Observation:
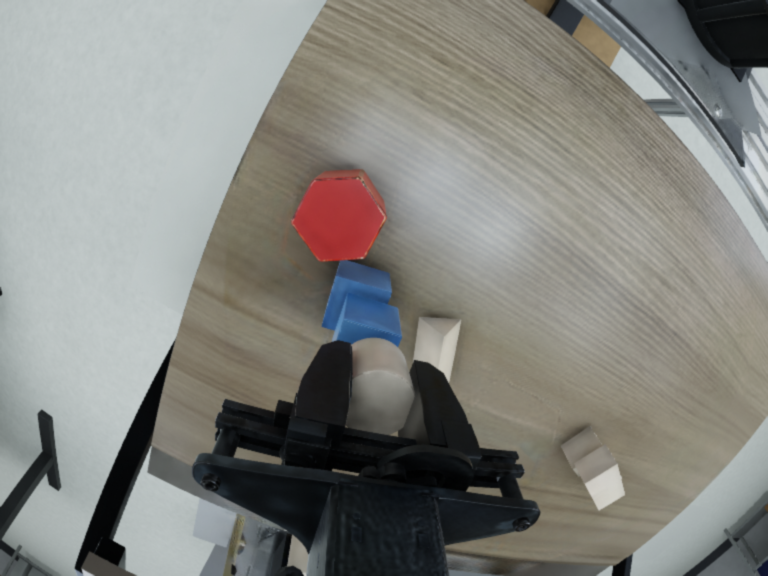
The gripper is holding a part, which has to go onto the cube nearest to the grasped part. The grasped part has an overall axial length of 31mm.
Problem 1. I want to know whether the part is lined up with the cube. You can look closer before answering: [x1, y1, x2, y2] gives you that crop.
[300, 280, 470, 450]
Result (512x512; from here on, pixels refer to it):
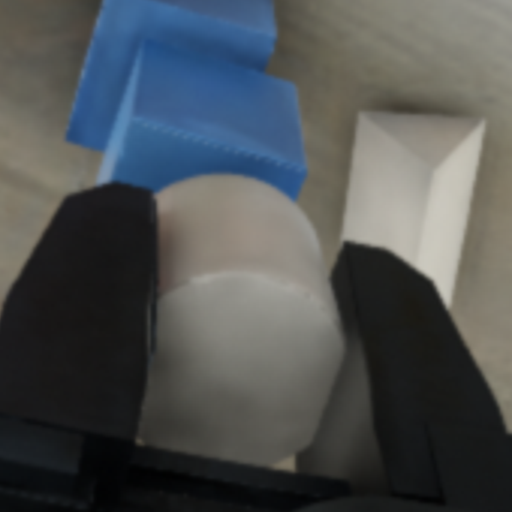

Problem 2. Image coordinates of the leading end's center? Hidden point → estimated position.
(218, 265)

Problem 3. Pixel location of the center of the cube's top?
(191, 223)

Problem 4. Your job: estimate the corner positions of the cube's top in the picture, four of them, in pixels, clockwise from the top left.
(130, 115), (311, 169), (246, 319), (77, 273)

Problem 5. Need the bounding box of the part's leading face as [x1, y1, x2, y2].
[117, 171, 319, 351]

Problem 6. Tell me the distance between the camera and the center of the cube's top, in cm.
17.4 cm

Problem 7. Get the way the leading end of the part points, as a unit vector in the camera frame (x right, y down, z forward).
[-0.08, -0.26, 0.96]

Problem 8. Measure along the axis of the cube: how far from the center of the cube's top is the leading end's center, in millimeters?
8 mm

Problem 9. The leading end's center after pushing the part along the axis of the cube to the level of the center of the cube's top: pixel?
(218, 234)

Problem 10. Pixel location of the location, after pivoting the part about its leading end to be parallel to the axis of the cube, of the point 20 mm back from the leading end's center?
(219, 351)

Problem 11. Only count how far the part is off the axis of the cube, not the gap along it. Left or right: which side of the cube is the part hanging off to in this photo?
right

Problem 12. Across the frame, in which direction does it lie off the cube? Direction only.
right

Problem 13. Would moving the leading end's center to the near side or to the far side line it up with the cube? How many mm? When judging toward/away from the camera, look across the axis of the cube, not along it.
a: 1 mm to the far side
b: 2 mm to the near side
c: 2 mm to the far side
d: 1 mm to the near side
b

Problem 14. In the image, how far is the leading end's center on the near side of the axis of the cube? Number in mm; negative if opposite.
-2

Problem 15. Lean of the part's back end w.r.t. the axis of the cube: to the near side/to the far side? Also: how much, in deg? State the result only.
near side, 7.2°
